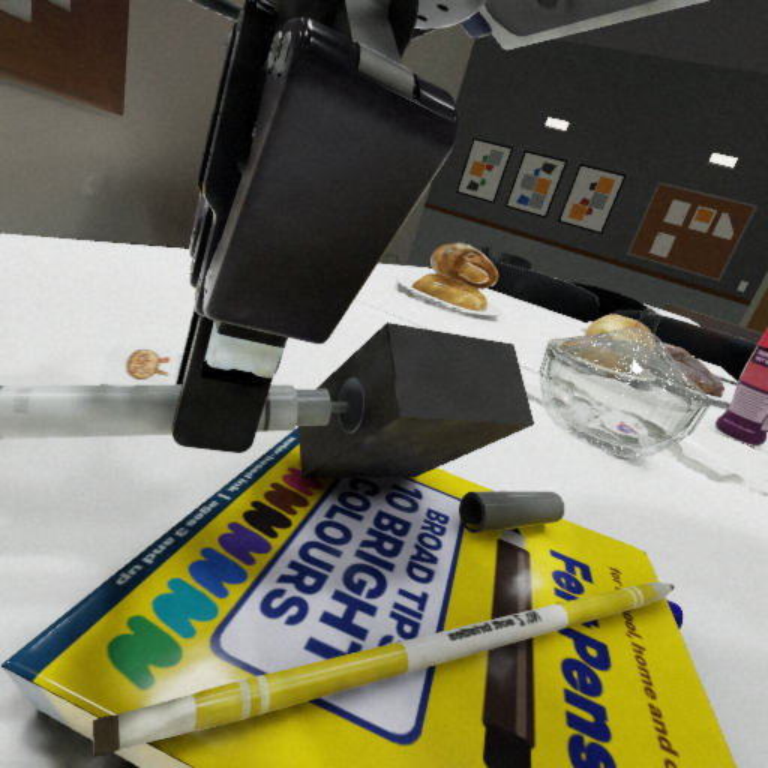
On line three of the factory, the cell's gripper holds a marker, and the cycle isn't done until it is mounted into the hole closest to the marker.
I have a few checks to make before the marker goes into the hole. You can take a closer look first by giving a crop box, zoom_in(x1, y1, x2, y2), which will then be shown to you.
zoom_in(260, 360, 410, 510)
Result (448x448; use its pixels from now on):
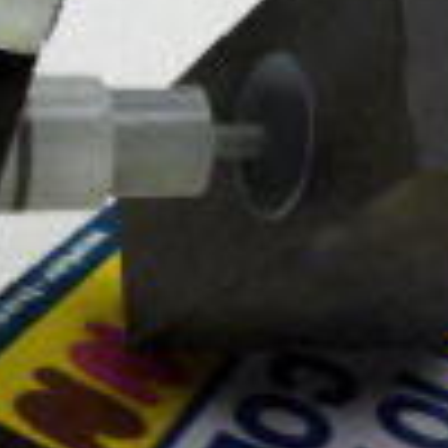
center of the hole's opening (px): (272, 135)
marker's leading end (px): (266, 139)
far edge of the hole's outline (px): (237, 133)
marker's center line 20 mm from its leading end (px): (85, 143)
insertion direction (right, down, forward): [0.85, 0.08, 0.52]
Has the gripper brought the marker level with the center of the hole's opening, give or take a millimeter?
yes
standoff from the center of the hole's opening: 0.7 mm
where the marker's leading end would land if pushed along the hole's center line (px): (272, 140)
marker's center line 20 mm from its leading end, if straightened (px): (94, 128)
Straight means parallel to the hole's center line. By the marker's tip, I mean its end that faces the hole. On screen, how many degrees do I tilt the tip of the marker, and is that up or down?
4.6°, down
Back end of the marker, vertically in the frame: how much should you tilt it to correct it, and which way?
4.6°, up
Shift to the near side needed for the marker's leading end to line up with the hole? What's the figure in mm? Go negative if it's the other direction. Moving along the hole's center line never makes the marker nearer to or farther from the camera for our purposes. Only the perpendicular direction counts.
-0.2
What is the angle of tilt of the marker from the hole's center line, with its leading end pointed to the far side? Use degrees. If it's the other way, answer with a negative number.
-8.6
